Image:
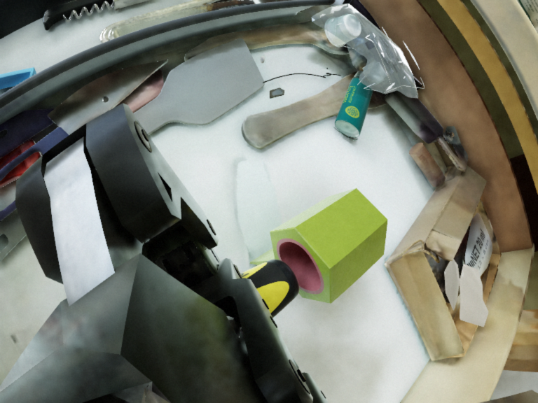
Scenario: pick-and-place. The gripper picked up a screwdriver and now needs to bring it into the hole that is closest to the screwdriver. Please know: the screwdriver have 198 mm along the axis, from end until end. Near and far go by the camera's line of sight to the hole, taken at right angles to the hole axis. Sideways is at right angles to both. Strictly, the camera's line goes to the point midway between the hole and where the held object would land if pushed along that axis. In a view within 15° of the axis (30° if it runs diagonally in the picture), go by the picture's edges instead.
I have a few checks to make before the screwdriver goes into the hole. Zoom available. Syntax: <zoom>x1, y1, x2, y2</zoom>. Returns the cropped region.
<zoom>210, 230, 310, 330</zoom>
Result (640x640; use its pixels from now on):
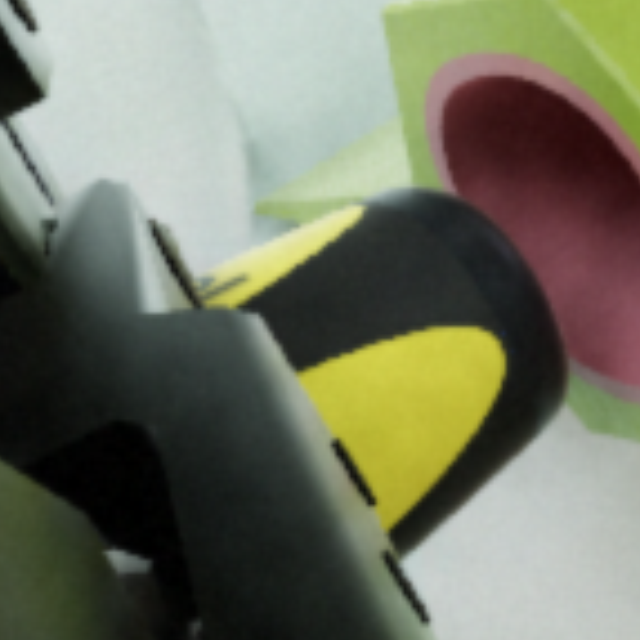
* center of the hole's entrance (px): (566, 236)
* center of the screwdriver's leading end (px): (501, 281)
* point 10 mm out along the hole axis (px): (469, 305)
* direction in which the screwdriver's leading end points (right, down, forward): [0.78, -0.40, 0.48]
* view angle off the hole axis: 63 degrees
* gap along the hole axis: 2.3 mm
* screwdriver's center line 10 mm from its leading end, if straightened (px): (407, 347)
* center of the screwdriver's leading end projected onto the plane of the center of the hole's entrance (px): (522, 267)

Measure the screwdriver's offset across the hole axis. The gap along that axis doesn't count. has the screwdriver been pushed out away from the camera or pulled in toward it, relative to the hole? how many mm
pushed out away from the camera, 9.7 mm

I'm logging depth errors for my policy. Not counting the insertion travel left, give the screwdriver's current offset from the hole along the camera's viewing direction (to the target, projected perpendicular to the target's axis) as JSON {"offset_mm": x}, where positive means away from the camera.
{"offset_mm": 9.7}

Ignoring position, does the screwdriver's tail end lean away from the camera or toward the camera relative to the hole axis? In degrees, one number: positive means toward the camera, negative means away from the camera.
0
